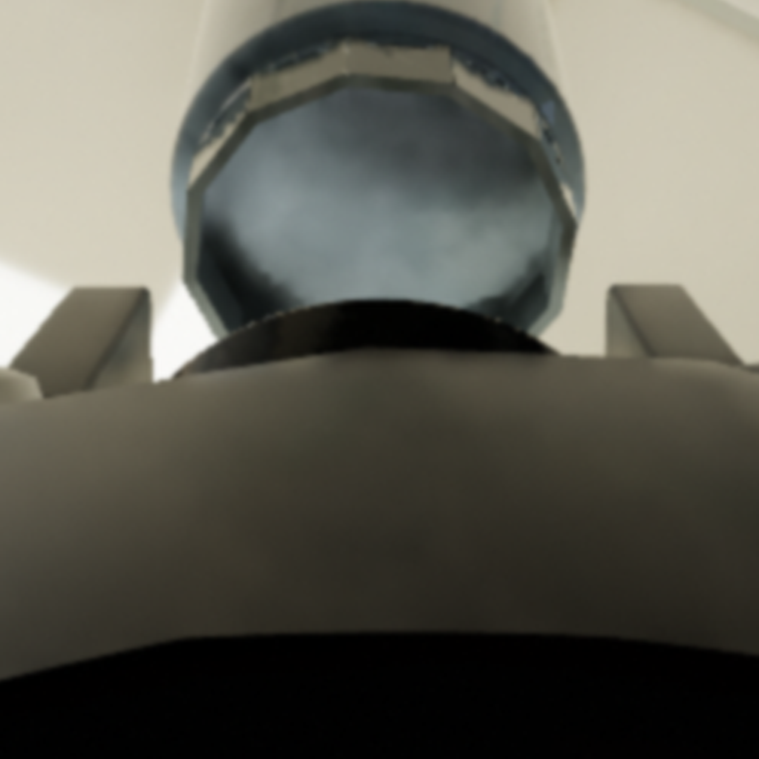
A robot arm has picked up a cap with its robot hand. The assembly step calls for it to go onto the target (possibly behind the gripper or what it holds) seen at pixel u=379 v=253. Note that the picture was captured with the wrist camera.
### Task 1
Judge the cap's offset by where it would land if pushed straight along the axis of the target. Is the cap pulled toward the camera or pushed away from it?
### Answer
pushed
